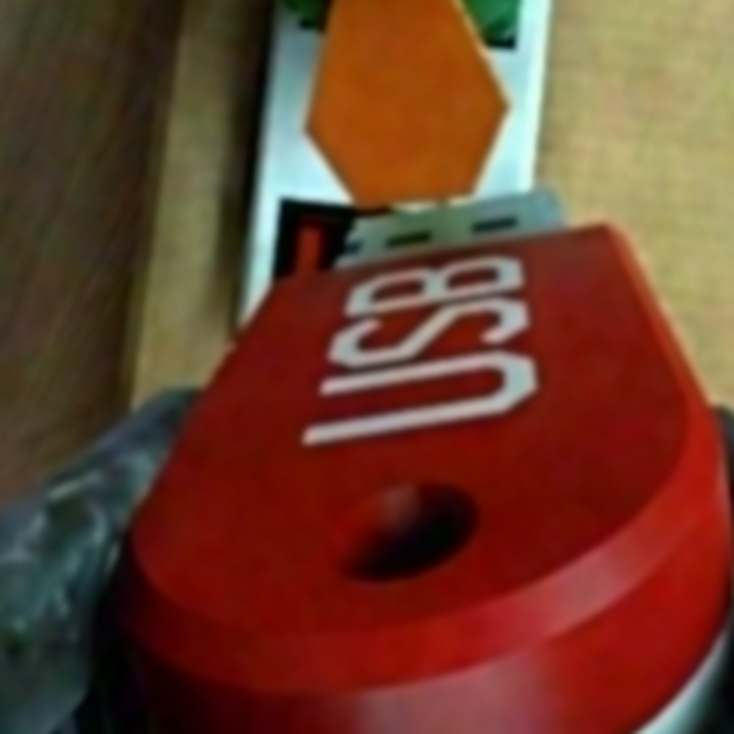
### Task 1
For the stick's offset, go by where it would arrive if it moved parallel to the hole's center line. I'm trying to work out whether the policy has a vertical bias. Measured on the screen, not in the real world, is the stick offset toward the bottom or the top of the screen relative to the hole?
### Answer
Top
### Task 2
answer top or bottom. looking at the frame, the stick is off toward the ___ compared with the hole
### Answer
top
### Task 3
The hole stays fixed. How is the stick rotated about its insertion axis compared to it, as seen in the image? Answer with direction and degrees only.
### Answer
counterclockwise 16 degrees
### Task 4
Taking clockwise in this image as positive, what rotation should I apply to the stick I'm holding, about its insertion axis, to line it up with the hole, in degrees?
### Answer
+16°
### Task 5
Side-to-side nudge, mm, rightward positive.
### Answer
-15.5 mm
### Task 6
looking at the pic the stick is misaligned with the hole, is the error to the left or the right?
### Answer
to the right
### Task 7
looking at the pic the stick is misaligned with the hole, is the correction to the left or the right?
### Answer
to the left
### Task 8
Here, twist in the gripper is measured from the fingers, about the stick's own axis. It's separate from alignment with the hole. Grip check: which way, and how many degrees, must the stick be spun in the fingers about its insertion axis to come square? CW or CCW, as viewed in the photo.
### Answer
CW 12°
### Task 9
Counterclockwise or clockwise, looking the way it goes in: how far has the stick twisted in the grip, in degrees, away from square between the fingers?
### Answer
counterclockwise, 12 degrees
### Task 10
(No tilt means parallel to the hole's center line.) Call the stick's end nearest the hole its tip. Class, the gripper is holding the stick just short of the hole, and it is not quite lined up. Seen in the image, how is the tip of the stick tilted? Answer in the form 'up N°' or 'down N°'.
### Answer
up 13°
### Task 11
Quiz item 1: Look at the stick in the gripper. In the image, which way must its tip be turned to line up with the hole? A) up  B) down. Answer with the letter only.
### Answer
B
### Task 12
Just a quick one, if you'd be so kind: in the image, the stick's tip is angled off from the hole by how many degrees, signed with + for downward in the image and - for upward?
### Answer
-13°
